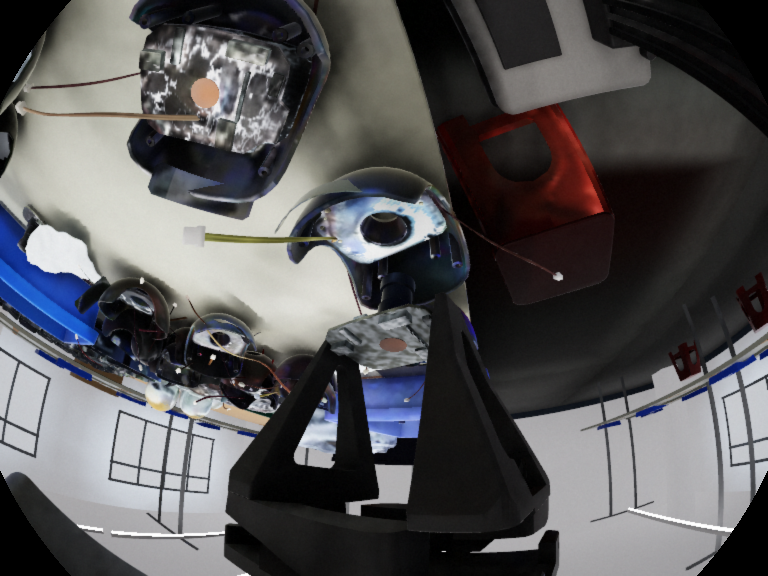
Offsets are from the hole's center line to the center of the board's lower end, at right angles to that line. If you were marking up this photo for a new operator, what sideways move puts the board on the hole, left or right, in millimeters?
Left, 7.9 mm

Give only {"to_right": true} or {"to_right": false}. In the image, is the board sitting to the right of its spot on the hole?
{"to_right": true}

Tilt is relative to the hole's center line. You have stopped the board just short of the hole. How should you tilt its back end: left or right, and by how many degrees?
Right, 3.3°

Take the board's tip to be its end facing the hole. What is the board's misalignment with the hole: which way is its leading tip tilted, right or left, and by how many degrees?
Right, 3.3 degrees

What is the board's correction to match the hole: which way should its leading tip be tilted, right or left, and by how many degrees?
Left, 3.3 degrees

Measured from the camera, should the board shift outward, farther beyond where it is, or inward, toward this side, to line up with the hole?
Inward

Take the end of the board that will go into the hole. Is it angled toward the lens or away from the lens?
Away from the lens
